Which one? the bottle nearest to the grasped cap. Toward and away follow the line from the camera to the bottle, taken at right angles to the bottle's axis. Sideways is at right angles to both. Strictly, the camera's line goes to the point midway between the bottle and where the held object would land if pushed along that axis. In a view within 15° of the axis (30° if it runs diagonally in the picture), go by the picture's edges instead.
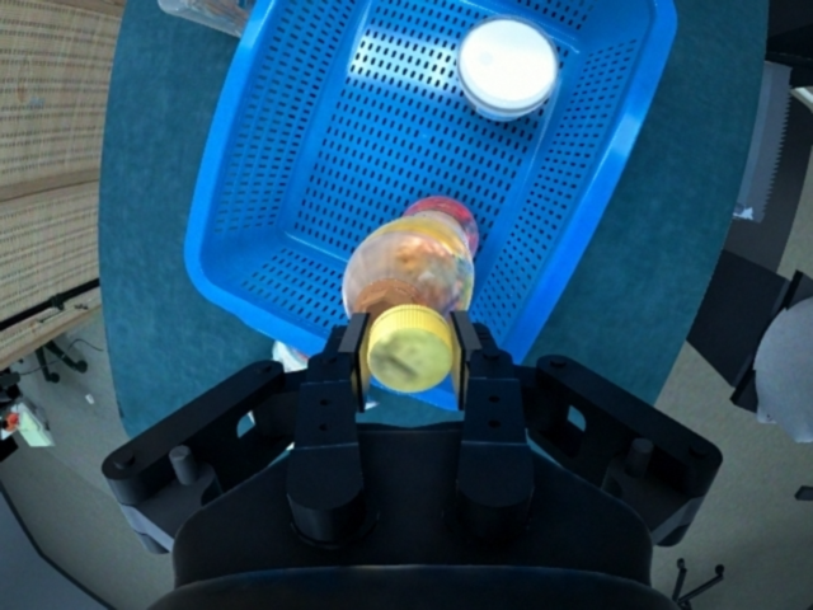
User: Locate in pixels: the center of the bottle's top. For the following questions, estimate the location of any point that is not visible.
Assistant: (384, 327)
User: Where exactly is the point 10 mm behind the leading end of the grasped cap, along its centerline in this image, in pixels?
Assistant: (410, 355)
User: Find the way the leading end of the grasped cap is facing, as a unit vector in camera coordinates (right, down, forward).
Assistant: [-0.01, -0.50, 0.86]
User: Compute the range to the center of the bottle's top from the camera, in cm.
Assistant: 15.8 cm
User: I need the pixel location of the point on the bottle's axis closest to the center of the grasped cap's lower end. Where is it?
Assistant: (381, 333)
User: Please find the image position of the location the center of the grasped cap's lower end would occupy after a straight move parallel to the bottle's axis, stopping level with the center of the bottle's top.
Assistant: (412, 333)
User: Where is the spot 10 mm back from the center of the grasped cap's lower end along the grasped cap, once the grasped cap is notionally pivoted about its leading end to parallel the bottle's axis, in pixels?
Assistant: (406, 351)
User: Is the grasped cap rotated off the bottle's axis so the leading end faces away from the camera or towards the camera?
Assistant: Towards
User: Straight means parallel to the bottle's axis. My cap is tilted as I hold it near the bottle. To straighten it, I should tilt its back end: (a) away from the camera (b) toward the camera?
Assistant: b
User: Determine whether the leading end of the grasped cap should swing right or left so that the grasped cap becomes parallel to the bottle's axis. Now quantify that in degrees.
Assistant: Right, 12.5 deg
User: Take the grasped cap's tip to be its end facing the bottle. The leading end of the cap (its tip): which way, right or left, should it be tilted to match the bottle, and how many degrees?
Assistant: Right, 12.5°
